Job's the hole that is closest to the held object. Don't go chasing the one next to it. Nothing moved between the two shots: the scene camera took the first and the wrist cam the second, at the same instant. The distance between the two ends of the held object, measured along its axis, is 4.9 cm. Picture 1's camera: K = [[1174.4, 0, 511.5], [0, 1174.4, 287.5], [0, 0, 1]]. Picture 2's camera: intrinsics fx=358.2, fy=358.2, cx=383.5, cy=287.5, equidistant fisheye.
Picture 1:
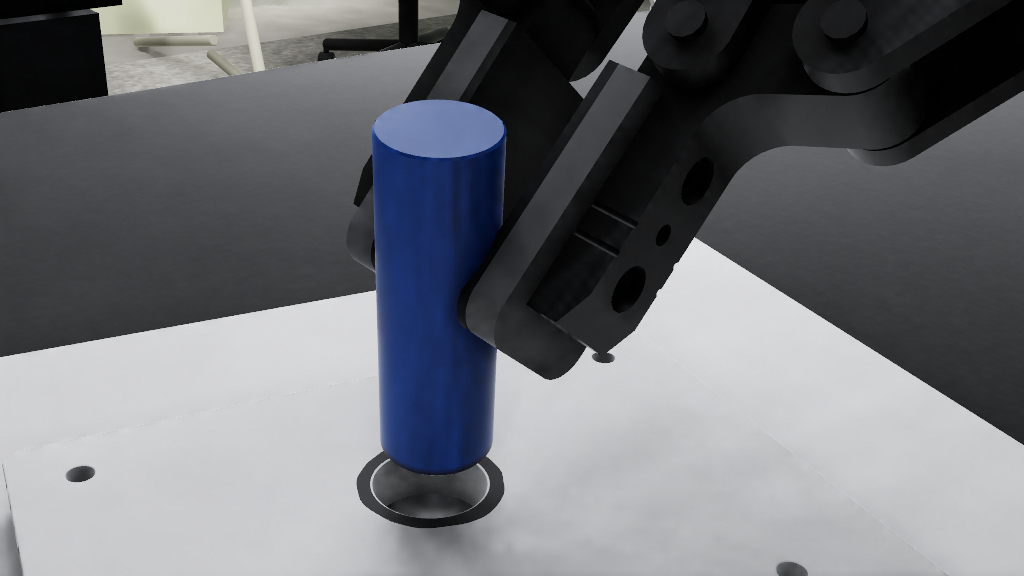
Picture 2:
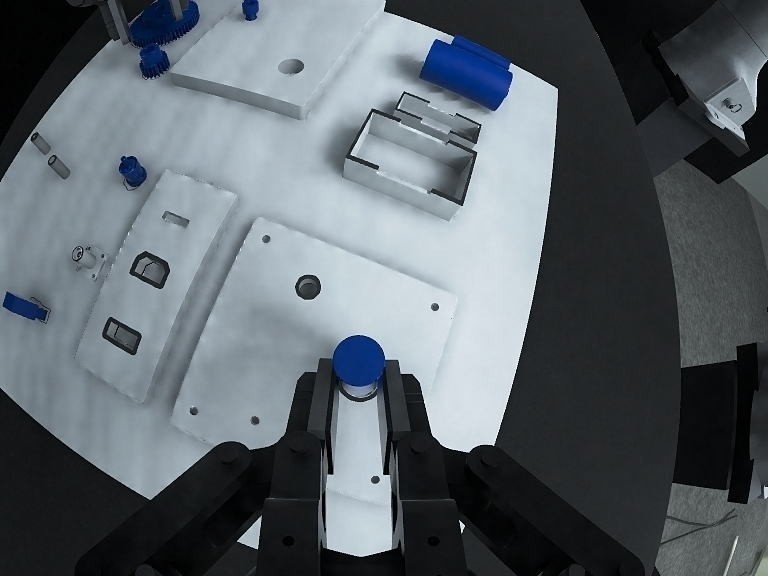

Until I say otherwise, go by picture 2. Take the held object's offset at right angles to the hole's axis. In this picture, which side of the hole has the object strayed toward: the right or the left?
It has strayed toward the left.

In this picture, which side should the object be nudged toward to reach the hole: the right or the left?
It should be nudged toward the right.

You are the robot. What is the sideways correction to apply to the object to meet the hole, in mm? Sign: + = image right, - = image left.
+1.8 mm

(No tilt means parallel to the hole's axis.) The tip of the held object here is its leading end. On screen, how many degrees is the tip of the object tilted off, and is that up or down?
6°, down

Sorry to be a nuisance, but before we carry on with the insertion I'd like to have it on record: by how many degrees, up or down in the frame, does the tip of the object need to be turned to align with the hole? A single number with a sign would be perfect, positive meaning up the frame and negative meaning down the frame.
+6°

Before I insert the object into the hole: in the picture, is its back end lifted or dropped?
Lifted

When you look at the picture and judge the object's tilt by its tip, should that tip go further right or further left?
The tip should go further left.

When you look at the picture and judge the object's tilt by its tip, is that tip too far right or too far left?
The tip is too far right.

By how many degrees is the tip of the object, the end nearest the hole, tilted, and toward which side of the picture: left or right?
6° to the right
